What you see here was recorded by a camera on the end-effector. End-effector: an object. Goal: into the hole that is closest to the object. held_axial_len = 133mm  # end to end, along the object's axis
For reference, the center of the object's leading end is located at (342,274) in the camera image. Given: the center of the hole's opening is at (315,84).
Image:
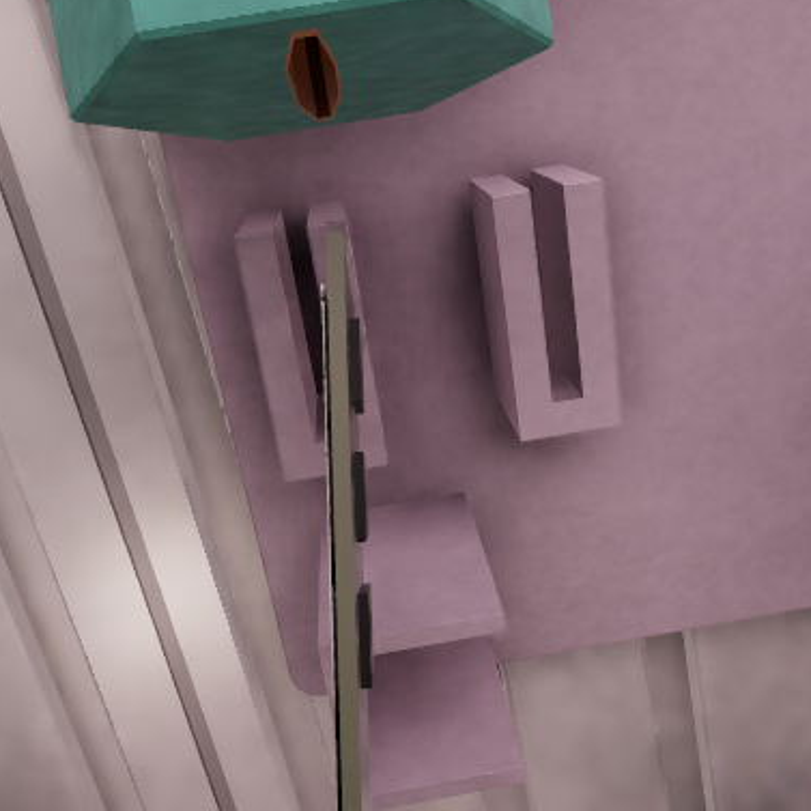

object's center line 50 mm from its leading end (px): (357,748)
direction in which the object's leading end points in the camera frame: [-0.04, -0.98, 0.18]
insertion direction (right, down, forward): [-0.16, -0.98, -0.06]
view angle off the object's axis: 75°
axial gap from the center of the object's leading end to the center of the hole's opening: 19.6 mm
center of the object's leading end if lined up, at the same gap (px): (347,271)
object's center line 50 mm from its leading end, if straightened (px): (415,701)

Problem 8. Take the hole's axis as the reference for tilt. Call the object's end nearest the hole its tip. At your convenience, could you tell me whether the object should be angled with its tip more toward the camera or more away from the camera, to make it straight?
Toward

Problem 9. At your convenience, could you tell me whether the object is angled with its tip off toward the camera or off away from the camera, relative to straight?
Away

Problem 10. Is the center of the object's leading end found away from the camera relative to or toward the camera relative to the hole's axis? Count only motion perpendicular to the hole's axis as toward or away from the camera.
away

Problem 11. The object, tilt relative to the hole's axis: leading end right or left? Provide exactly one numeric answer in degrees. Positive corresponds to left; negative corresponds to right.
-8

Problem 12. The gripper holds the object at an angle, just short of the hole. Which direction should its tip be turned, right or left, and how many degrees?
Left, 8 degrees
